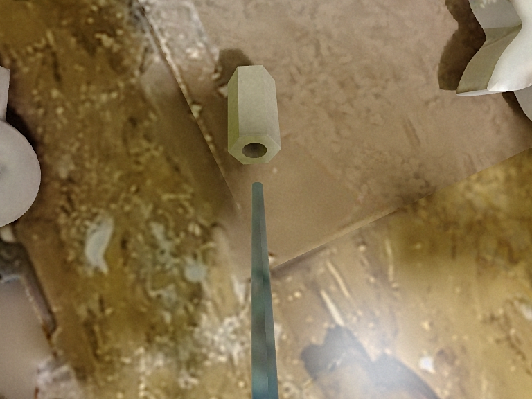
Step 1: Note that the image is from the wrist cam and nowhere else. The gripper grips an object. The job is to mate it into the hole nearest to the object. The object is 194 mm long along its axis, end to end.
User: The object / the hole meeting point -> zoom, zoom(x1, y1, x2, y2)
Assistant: zoom(170, 70, 380, 280)
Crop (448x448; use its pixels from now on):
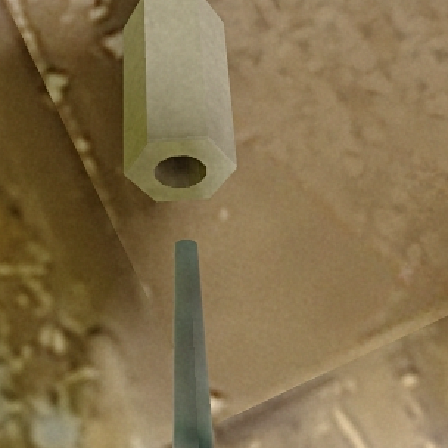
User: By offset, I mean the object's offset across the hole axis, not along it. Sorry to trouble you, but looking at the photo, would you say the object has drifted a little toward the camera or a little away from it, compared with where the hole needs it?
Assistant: away
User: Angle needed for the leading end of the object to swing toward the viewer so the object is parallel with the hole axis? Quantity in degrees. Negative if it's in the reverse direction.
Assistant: 2.1
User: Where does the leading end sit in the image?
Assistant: (185, 246)
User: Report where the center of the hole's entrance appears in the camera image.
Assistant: (180, 172)
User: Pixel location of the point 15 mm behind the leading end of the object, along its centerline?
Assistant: (189, 338)
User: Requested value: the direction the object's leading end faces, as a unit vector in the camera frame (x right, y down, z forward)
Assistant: [-0.05, -0.85, 0.52]
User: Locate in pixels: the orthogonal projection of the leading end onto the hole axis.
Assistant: (183, 238)
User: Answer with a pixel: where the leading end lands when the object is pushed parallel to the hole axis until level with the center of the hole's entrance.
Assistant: (182, 180)
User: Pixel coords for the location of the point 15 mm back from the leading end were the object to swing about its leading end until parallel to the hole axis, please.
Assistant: (190, 339)
